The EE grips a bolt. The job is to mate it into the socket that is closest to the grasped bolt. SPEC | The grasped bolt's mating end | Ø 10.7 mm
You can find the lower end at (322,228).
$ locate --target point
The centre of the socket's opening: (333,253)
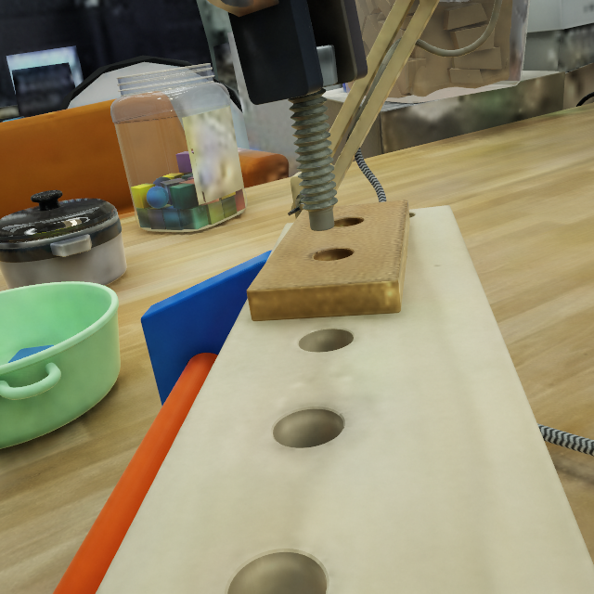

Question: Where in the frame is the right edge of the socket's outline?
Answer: (353,251)

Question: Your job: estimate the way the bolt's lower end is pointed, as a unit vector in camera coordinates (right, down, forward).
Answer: [0.13, 0.92, 0.36]

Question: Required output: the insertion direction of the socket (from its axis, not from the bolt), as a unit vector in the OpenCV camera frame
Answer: [0.14, 0.93, 0.35]

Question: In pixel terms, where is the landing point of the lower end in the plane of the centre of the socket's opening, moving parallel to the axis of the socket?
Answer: (325,252)

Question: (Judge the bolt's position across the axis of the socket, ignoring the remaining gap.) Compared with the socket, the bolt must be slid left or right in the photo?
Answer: Right

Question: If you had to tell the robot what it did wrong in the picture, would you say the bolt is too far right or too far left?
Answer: I'd say it's too far left.

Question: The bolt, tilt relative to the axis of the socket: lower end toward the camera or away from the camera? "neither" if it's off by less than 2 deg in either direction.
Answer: neither

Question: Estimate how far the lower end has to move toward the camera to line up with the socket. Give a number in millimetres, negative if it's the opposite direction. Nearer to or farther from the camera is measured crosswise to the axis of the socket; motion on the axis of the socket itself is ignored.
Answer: 2

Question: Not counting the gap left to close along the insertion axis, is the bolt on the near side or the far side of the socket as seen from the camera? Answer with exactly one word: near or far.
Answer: far
